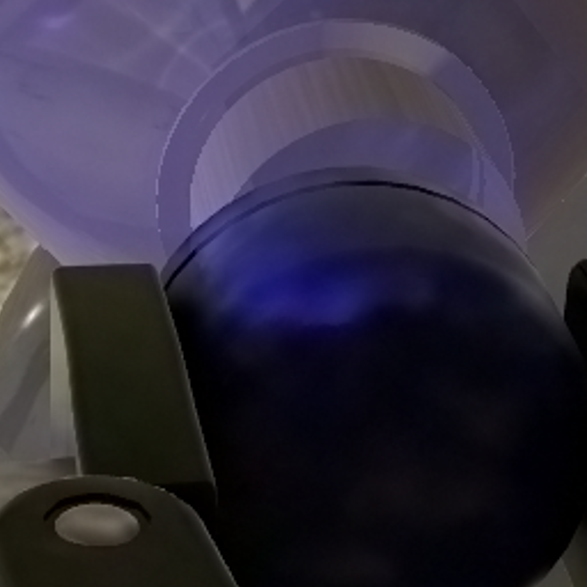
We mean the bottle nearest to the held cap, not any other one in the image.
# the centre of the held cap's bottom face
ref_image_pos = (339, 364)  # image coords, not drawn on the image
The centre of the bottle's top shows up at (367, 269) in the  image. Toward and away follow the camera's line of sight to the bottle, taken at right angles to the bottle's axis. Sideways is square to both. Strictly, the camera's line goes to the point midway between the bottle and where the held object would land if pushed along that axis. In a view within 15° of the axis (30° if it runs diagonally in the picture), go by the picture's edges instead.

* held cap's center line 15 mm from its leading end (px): (373, 454)
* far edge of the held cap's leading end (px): (411, 532)
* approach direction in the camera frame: [-0.03, -0.45, 0.89]
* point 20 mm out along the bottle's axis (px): (414, 374)
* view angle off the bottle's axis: 25.1°
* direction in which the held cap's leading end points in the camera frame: [-0.02, -0.43, 0.90]
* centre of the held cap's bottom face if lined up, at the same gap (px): (420, 386)
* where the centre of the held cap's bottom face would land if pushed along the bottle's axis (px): (295, 249)
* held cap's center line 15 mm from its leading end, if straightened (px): (376, 458)
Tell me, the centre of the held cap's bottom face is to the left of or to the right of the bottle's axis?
left
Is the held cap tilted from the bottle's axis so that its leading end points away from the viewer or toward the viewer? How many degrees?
away, 1.2°
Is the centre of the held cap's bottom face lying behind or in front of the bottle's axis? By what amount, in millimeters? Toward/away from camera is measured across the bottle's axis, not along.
in front, 4.2 mm
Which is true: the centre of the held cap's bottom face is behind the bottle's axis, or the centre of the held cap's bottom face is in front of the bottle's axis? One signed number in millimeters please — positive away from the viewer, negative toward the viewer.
-4.2
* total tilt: 1.3°
